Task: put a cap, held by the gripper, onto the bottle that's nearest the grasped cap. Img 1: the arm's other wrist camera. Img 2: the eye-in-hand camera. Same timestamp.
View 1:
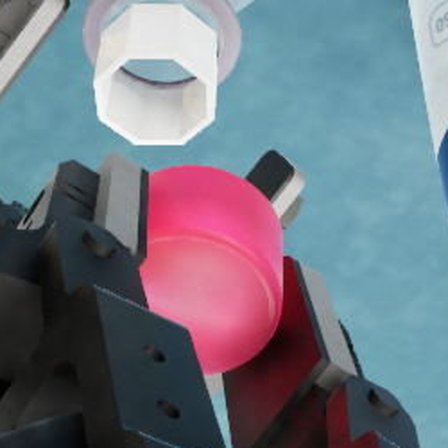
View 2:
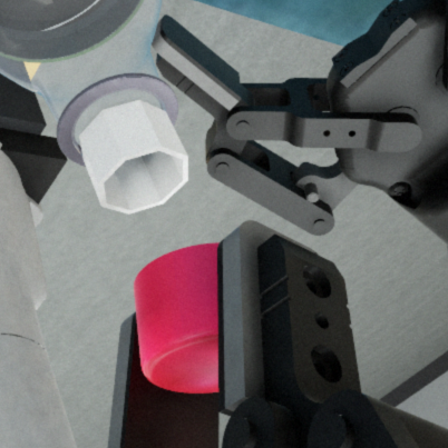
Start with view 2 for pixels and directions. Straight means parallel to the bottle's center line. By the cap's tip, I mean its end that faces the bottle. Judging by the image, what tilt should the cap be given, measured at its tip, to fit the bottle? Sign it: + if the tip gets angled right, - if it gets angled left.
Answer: -14°

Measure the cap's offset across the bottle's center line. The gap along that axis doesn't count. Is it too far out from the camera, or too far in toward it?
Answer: Too far in toward the camera, 9.0 mm.

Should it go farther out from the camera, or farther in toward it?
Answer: Farther out from the camera, 9.0 mm.

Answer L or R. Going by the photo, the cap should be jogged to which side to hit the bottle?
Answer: L

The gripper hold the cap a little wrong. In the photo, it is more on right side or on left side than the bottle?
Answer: Right side

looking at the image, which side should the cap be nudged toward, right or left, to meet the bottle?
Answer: left
